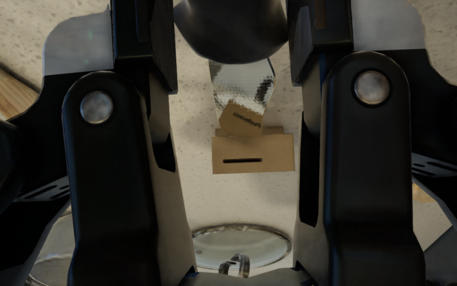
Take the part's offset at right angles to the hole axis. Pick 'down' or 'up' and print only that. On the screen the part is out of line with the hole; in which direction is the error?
up
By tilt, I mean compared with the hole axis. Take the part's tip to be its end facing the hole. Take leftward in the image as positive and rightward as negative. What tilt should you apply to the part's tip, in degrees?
2°
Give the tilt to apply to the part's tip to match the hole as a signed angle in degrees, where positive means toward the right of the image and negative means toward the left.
-2°
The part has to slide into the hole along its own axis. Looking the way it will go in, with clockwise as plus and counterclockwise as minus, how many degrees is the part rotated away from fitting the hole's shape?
+14°
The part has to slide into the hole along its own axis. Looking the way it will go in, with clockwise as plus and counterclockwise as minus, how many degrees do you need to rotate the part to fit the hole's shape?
-14°
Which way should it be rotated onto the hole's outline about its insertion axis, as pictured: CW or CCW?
CCW
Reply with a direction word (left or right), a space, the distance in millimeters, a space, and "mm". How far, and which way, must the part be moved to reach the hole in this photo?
right 2 mm
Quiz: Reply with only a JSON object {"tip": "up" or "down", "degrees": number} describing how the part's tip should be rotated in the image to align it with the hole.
{"tip": "up", "degrees": 7}
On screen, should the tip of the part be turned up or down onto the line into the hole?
up
